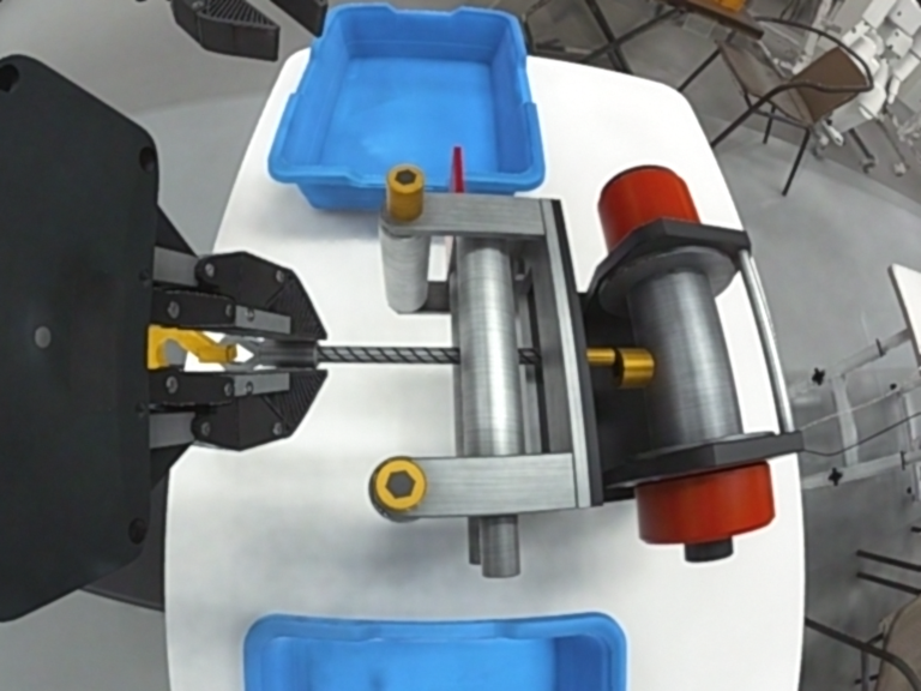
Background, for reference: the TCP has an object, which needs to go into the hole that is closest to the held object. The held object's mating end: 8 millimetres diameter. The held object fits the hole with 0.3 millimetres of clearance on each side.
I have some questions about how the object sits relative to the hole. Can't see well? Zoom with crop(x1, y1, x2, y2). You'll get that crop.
crop(550, 290, 670, 410)
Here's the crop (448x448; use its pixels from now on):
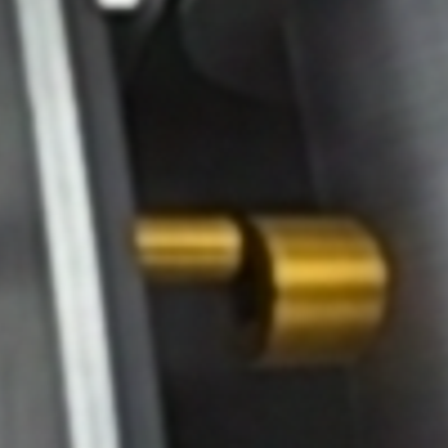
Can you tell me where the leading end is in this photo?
(230, 249)
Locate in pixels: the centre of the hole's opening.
(244, 292)
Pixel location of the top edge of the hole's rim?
(244, 257)
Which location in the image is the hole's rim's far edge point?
(229, 292)
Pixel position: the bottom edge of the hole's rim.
(244, 327)
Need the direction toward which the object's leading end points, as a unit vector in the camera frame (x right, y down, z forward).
[0.99, 0.01, 0.10]
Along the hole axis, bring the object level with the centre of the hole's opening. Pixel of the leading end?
(258, 248)
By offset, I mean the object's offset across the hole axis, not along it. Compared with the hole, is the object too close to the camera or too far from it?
Too close
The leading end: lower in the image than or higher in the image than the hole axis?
Higher
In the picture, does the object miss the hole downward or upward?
It misses upward in the picture.
